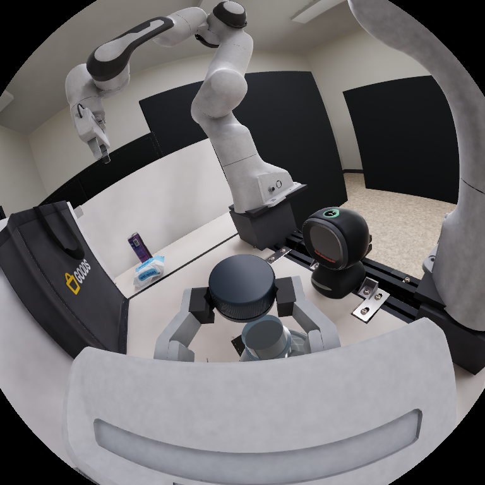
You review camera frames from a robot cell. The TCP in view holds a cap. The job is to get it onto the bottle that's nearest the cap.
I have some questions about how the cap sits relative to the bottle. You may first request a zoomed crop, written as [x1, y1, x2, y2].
[190, 250, 330, 390]
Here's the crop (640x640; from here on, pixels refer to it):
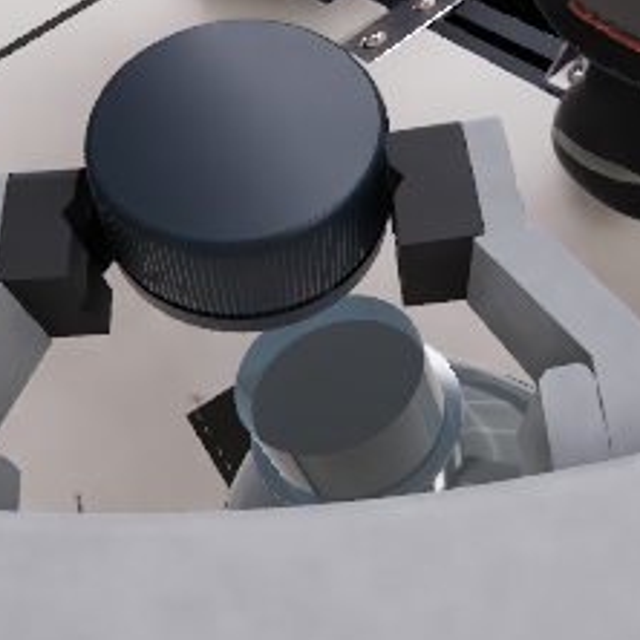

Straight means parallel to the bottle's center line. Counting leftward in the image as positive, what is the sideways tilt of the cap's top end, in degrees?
-11°

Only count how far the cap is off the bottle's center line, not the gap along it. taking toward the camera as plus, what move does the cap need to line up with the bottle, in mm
+1.6 mm

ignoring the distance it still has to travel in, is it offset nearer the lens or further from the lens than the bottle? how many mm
further from the lens, 1.6 mm

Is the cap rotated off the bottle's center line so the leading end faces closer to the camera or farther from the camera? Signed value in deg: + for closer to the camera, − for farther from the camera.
-15

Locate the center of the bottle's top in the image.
[327, 370]

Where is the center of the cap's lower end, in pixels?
[246, 208]

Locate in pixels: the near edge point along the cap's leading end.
[298, 322]

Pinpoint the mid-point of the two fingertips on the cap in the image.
[238, 166]

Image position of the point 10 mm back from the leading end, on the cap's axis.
[240, 164]

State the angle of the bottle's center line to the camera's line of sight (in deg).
38

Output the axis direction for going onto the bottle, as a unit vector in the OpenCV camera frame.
[0.35, 0.83, 0.44]

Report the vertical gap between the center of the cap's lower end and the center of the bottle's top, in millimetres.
38.6

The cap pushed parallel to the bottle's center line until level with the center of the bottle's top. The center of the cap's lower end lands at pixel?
[328, 361]
